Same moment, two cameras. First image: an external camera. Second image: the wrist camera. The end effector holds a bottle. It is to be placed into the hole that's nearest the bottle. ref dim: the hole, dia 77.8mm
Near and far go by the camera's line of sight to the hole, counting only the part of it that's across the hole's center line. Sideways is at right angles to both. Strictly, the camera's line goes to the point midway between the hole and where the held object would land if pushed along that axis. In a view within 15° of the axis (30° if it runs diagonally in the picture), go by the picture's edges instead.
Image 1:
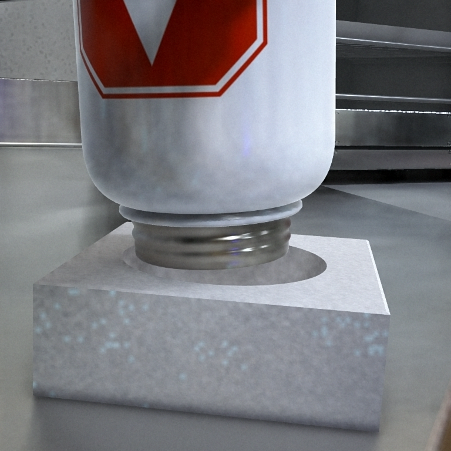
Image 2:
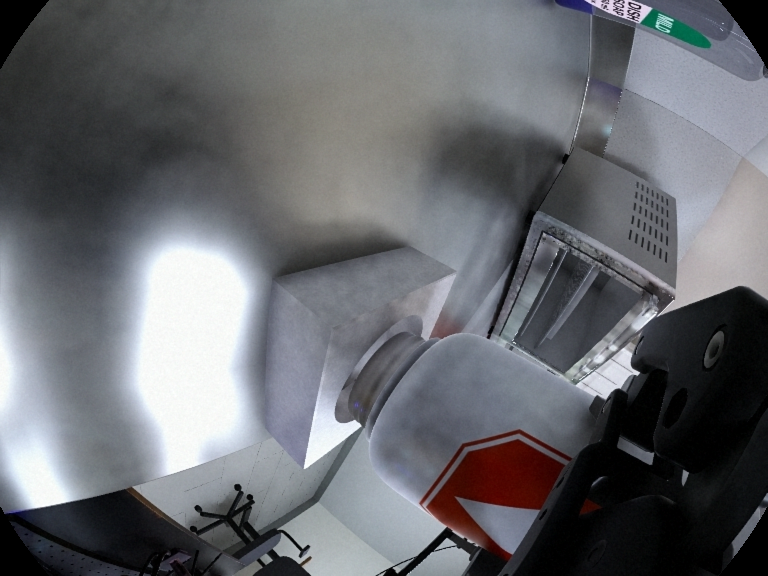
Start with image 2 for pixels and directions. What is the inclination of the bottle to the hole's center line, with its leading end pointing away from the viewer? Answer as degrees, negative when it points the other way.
4
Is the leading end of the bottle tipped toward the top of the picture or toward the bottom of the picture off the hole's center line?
Down
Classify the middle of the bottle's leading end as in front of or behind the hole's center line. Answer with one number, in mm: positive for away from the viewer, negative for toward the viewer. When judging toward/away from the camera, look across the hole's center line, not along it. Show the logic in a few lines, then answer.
Image 2: leading end at (383, 375), hole at (382, 372)
Image 1: leading end at (212, 250), hole at (224, 257)
Let g be the gap along the axis, d the offset away from image 2's camera, and s the offset downward in image 2
s ≈ 1.4 mm
In image 2 it looks 1.4 mm out along the axis: 0.95 g + 0.3 d = 1.4
In image 1 it looks -4.7 mm across the axis (right is positive): 0.79 d + 0.62 s = -4.7
Solving: g = 3.7 mm, d = -7.0 mm
Final answer: -7.0
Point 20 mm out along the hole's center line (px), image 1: (227, 206)
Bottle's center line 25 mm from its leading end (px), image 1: (210, 184)
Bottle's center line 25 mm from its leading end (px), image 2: (419, 400)
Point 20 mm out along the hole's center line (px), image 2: (409, 392)
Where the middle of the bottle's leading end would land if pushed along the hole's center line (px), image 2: (378, 371)
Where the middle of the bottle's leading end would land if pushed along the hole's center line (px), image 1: (211, 260)
